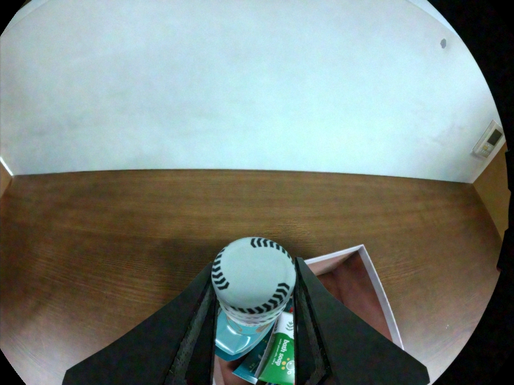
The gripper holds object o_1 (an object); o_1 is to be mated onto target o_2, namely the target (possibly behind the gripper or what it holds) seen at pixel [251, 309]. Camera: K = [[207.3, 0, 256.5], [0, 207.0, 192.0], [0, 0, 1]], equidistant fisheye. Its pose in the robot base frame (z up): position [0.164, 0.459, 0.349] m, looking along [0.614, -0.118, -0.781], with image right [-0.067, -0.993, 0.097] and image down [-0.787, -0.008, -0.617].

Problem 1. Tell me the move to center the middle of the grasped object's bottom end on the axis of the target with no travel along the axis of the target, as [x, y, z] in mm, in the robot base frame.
[-6.4, 0.5, 0.0]

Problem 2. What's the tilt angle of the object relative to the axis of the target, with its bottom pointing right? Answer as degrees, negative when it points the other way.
4

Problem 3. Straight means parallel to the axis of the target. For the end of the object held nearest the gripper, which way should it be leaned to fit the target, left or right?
right

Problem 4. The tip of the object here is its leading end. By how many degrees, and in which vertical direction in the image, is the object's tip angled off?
6° down

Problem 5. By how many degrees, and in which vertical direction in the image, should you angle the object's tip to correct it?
6° up

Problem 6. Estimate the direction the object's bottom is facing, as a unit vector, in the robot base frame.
[-0.11, -0.06, -0.99]

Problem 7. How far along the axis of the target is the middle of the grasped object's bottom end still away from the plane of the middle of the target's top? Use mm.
Hard to tell when looking along the axis: about 1 to 13 mm. A look from the side would settle it.

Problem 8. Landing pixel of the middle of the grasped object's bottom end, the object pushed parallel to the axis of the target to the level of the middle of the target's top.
(251, 297)

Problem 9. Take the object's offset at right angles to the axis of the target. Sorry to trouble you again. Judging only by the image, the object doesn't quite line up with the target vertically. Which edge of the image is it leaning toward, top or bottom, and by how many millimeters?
Top, 6 mm

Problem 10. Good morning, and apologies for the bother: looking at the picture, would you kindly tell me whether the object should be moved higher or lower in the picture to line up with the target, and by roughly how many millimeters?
Lower, by 6 mm

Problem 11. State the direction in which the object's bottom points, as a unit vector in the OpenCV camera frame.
[-0.03, 0.70, 0.72]

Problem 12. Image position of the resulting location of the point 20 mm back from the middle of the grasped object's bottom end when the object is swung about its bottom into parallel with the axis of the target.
(256, 288)

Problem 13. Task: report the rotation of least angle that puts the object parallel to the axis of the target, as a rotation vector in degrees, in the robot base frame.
[4, -6, 0]

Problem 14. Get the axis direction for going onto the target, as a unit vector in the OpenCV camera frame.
[-0.10, 0.62, 0.78]

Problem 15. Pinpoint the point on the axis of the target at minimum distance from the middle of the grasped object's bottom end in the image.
(252, 308)

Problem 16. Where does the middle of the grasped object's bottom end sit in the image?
(252, 296)

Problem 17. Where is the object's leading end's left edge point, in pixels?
(220, 295)

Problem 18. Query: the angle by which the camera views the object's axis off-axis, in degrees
16
